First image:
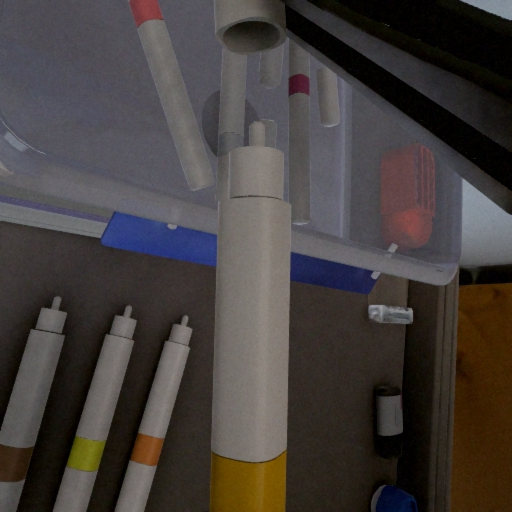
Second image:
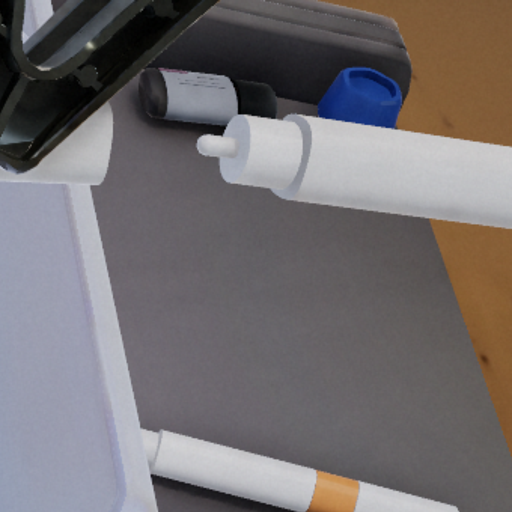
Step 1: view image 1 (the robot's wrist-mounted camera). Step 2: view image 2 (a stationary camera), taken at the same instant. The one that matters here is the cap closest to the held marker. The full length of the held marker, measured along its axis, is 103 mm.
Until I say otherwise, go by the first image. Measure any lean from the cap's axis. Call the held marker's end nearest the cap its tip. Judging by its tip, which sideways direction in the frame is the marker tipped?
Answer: Right
